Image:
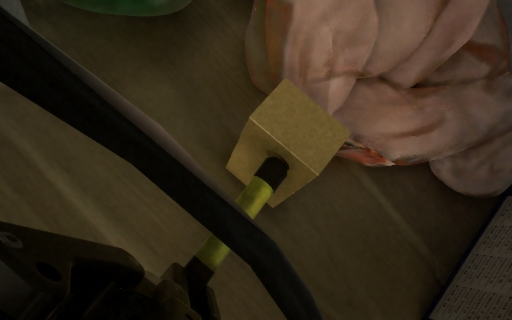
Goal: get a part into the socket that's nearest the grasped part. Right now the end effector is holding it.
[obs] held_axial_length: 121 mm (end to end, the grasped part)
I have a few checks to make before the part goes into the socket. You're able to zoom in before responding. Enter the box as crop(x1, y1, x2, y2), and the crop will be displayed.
crop(230, 120, 340, 230)
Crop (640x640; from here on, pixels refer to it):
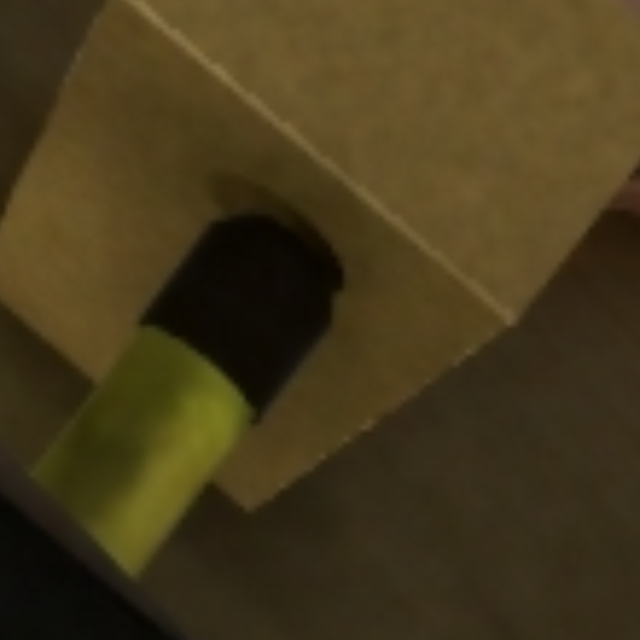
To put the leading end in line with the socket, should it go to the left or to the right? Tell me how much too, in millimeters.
2.1 mm left
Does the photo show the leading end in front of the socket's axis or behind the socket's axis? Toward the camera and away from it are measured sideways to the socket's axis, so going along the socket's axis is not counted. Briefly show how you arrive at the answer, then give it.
Leading end at (292, 247), socket at (275, 230)
Gap along the axis ≈ 3.3 mm
Pushed straight in, it lands at (315, 220)
Its miss has a component of 32.9 px toward the viewer
Scale that way ≈ 4.48 px/mm
Offset = 32.9 / 4.48 = 7.3 mm
Final answer: In front
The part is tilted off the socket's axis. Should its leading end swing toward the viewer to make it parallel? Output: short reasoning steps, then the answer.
If it were straight, the part would be seen about 68° from end-on
It's seen about 73° from end-on
Its tail end leans 73 - 68 = 5° away from the viewer, so its leading end points toward the viewer
Final answer: No
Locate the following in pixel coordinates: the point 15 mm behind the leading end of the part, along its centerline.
(180, 381)
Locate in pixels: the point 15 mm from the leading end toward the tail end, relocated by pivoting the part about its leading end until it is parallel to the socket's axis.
(183, 377)
